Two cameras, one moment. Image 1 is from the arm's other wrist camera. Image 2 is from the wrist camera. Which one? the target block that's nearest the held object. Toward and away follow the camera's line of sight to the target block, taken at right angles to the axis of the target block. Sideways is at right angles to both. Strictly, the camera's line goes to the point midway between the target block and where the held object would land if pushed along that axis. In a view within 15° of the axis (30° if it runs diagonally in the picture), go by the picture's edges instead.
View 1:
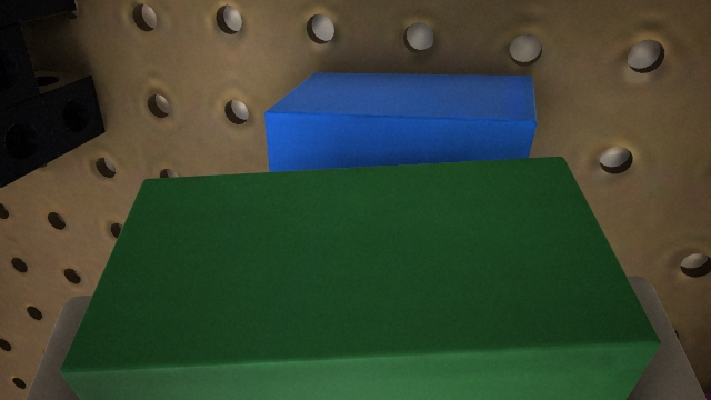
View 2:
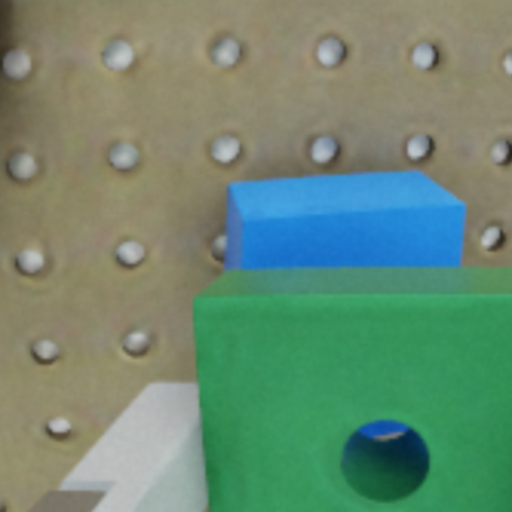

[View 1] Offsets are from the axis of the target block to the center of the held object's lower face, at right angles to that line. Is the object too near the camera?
Yes
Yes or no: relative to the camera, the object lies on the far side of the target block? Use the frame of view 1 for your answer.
No
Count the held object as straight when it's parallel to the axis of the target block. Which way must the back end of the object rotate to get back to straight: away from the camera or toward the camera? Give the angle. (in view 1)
Toward the camera, 8°
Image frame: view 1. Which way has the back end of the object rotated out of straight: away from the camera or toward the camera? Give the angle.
Away from the camera, 8°
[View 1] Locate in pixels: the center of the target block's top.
(385, 242)
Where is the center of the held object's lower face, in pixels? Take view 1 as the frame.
(356, 295)
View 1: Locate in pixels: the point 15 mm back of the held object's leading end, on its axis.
(358, 370)
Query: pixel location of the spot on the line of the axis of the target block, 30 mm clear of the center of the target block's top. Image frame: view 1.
(349, 332)
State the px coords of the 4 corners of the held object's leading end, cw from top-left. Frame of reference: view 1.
(136, 172), (564, 155), (500, 377), (221, 387)
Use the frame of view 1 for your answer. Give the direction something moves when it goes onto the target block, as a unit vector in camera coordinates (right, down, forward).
[0.26, -0.46, 0.85]
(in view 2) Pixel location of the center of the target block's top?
(347, 337)
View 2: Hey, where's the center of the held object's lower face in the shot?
(377, 409)
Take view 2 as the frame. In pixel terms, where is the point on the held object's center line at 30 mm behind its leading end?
(378, 465)
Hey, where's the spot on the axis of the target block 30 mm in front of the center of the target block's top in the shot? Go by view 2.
(384, 401)
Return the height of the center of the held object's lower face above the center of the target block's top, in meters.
0.025 m
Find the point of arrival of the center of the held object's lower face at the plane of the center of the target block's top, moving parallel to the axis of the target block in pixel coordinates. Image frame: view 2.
(347, 355)
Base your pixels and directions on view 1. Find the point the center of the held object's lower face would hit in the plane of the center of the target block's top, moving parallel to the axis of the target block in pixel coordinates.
(386, 224)
